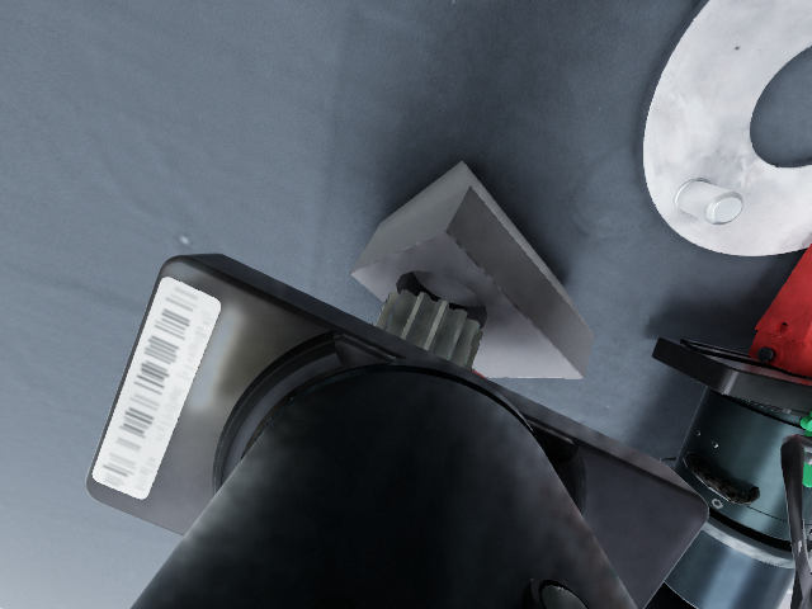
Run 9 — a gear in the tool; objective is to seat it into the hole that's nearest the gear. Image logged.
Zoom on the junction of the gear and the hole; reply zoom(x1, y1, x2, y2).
zoom(330, 220, 540, 430)
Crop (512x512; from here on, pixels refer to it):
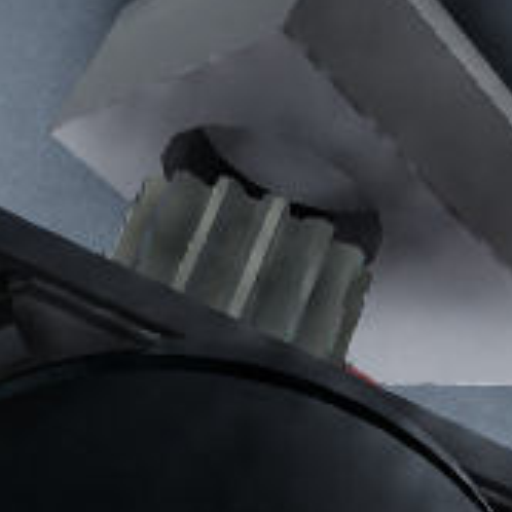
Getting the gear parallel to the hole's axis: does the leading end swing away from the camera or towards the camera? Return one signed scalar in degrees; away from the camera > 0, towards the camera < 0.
7.3
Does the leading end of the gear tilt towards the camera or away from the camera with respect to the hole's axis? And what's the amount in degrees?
7.3° towards
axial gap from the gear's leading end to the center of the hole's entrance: 10 mm
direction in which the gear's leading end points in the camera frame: [0.38, -0.85, 0.35]
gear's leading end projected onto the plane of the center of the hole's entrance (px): [274, 192]
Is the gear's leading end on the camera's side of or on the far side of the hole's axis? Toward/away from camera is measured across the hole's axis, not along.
camera's side
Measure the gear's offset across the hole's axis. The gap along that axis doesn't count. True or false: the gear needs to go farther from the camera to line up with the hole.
True
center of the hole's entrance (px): [268, 205]
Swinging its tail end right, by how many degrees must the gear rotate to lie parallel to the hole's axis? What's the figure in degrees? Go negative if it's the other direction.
-3.2
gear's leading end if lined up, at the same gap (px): [247, 248]
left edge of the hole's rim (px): [161, 154]
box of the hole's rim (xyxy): [161, 125, 383, 274]
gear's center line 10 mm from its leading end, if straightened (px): [229, 284]
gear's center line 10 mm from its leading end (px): [231, 288]
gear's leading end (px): [253, 236]
